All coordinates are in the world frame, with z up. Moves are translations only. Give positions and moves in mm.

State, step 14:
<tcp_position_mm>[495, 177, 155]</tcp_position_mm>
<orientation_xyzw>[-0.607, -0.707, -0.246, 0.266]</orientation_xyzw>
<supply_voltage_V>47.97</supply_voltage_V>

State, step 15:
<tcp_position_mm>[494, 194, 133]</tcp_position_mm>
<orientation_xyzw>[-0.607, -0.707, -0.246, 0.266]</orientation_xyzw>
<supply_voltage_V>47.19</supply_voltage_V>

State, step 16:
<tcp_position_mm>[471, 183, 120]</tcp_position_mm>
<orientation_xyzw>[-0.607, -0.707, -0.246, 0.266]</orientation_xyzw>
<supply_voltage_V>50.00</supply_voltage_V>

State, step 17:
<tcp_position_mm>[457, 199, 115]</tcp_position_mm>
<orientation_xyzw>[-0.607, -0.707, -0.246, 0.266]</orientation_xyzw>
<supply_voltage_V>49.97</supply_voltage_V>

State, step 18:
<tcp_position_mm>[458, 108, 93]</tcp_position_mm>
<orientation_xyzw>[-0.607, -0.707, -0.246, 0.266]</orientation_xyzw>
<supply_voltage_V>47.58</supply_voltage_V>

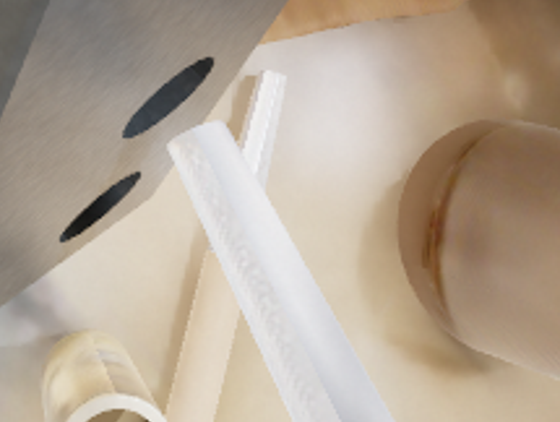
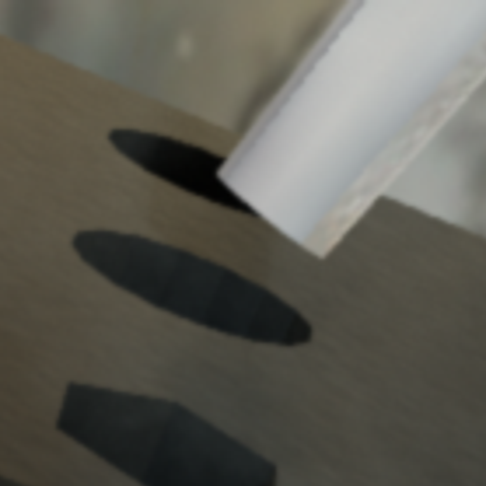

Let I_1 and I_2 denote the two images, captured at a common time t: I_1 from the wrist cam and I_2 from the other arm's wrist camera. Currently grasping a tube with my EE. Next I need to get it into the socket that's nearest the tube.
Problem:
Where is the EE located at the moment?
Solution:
[458, 108, 93]

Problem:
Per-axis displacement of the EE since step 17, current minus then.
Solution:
[1, -91, -22]

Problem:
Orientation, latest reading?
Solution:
[-0.607, -0.707, -0.246, 0.266]
